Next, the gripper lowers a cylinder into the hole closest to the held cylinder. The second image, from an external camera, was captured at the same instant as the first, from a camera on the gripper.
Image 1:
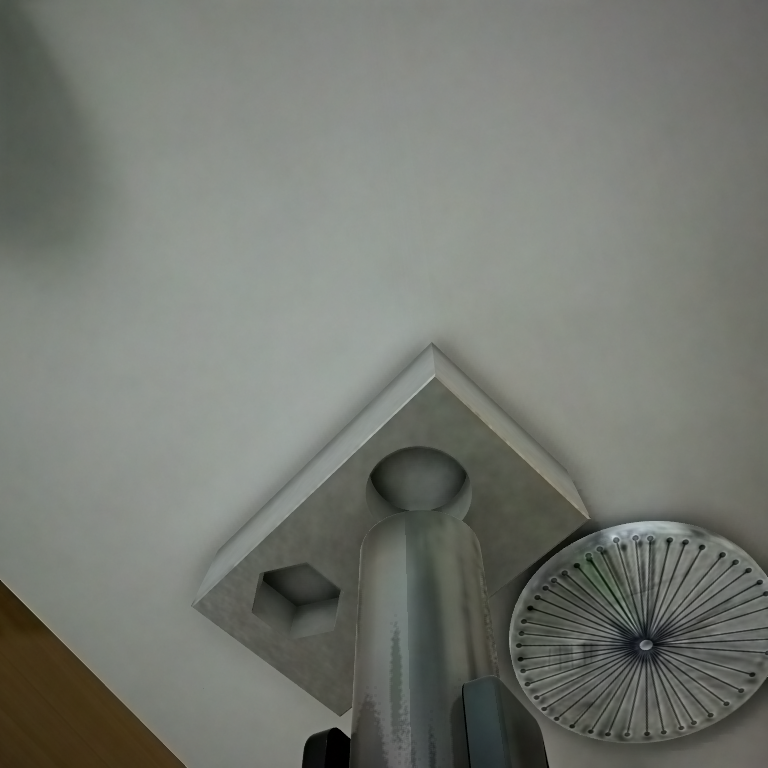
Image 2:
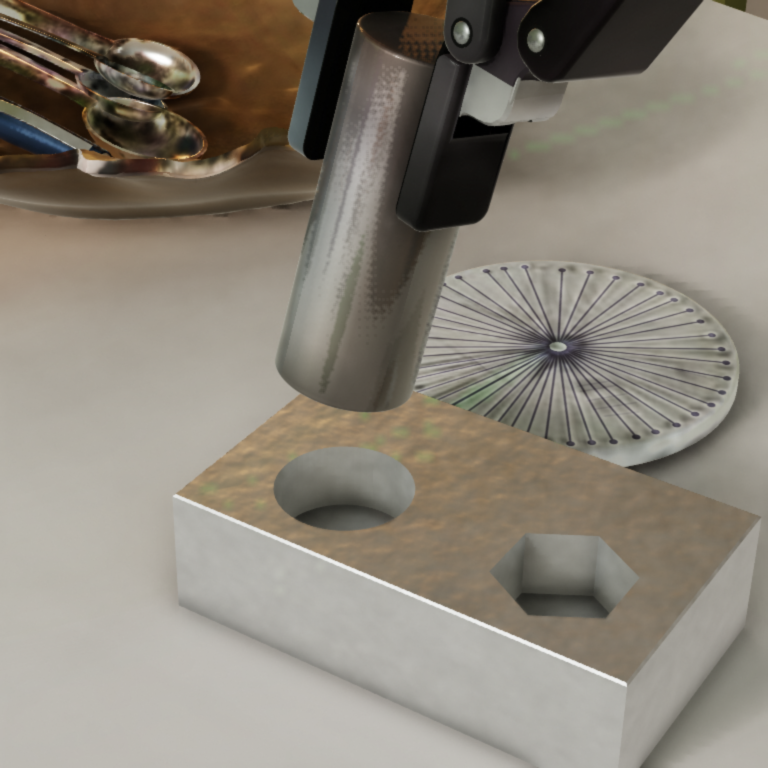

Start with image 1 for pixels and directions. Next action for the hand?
Swing the cylinder's rear end 13.5° nearer to the camera, pivoting on its leading end. Then guide it straight in.
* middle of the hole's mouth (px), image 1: [418, 494]
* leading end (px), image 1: [420, 551]
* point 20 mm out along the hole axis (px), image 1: [419, 529]
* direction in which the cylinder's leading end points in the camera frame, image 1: [0.01, -0.55, 0.84]
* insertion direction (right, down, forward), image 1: [0.04, -0.34, 0.94]
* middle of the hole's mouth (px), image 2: [344, 487]
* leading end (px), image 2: [343, 375]
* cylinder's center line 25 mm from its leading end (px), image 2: [369, 279]
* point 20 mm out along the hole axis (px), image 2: [344, 417]
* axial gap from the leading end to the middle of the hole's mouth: 31.3 mm
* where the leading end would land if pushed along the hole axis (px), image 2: [343, 487]
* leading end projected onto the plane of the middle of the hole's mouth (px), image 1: [418, 493]
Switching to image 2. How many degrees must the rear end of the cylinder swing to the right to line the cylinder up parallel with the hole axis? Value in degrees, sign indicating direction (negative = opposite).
-12.9
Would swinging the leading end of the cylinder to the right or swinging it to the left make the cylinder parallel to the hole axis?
right
